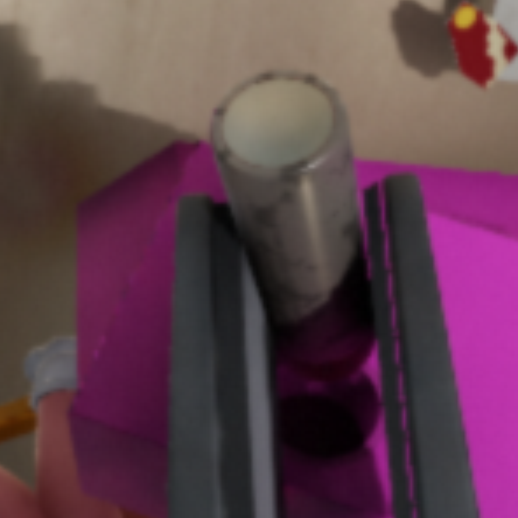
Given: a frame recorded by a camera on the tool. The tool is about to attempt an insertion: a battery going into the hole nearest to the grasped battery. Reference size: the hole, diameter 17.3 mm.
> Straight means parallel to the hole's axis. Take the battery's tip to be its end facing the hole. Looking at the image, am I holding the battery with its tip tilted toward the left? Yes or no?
No
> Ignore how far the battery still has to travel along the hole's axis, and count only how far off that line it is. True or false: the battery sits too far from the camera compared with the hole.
True
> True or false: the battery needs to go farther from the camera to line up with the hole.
False
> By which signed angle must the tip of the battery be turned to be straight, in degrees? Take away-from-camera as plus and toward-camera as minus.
-7°
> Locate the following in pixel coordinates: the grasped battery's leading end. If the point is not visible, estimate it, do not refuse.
[326, 341]
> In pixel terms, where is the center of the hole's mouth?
[322, 404]
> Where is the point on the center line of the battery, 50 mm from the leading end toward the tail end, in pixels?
[277, 121]
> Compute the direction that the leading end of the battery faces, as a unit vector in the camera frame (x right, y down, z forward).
[0.09, 0.59, 0.80]
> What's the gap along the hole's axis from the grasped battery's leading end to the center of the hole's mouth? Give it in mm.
11 mm
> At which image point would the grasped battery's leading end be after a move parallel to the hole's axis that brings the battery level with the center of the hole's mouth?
[316, 375]
